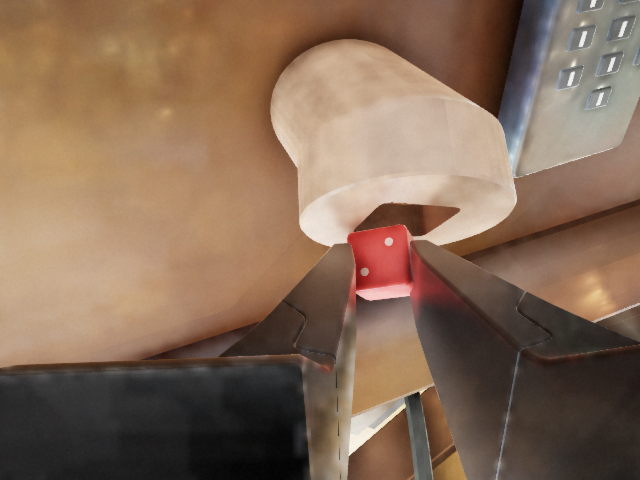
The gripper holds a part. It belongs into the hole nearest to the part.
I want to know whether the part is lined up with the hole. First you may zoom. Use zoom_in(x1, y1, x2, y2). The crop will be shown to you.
zoom_in(230, 100, 510, 380)
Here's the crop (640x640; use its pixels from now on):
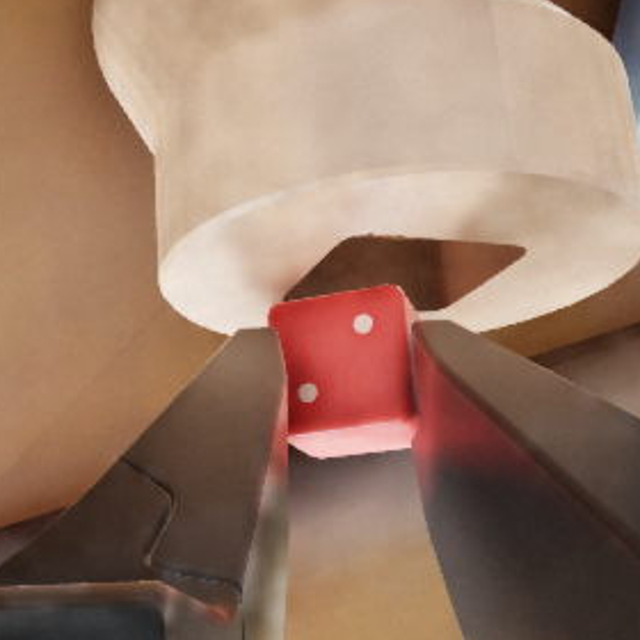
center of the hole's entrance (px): (399, 277)
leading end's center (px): (346, 309)
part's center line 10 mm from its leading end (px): (355, 403)
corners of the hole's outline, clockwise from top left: (274, 304), (349, 232), (538, 246), (439, 313)
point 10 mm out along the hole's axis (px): (410, 375)
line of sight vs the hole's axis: 70 degrees
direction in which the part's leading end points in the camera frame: [-0.05, -0.95, 0.31]
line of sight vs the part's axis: 72 degrees

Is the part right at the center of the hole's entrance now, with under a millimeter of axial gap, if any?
yes
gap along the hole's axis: 1 mm
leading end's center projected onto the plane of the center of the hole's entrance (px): (346, 303)
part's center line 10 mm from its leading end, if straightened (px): (355, 403)

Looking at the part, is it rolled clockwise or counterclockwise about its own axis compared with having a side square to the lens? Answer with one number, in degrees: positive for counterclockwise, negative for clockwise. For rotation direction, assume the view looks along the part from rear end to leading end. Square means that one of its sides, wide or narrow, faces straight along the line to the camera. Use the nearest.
12

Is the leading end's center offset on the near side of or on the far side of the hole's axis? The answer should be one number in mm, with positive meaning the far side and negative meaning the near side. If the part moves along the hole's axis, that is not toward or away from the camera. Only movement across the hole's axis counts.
6

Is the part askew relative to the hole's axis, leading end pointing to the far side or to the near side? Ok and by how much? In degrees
0 degrees

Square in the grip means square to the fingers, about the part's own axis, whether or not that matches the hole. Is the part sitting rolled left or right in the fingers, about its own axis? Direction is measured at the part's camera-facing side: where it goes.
left
